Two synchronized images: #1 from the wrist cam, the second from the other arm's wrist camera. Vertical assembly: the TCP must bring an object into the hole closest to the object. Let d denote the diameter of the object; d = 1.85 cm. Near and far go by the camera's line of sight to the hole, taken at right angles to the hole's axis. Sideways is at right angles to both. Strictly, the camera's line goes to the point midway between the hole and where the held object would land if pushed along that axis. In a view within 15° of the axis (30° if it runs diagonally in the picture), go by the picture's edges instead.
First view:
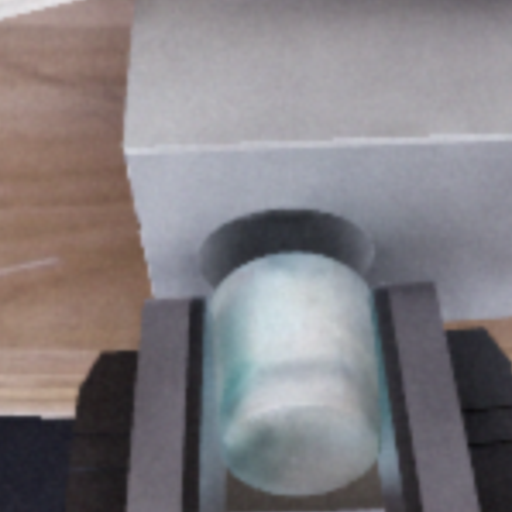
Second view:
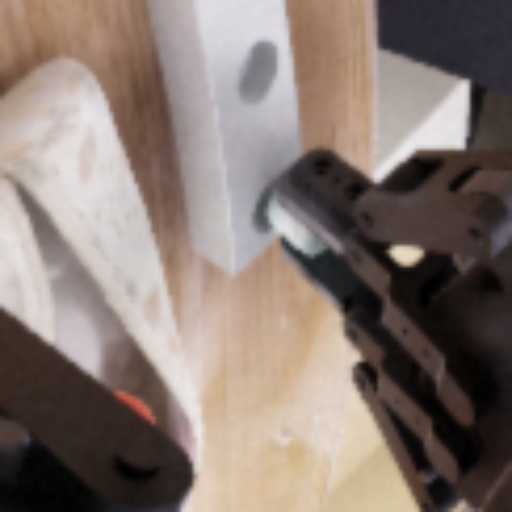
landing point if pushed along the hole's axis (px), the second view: (281, 195)

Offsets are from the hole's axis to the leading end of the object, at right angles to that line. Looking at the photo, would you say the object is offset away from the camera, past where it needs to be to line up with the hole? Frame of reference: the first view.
Yes

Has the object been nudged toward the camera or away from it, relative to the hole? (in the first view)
Away from it
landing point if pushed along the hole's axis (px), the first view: (289, 281)

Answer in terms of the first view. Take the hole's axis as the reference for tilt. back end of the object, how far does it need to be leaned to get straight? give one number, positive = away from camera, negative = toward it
+14°

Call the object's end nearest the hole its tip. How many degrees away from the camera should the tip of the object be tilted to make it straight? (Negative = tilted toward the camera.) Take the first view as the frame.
-14°
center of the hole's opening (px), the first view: (285, 260)
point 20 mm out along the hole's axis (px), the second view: (315, 229)
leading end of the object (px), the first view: (291, 312)
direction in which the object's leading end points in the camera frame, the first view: [-0.08, -0.61, 0.79]
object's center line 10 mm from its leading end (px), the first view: (296, 379)
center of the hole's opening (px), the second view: (272, 204)
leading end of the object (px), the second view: (289, 200)
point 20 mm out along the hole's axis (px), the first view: (295, 424)

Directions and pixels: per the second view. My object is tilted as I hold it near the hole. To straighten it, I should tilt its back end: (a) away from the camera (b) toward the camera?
a

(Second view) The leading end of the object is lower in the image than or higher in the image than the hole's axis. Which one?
higher

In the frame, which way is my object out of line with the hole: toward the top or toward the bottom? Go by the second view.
top
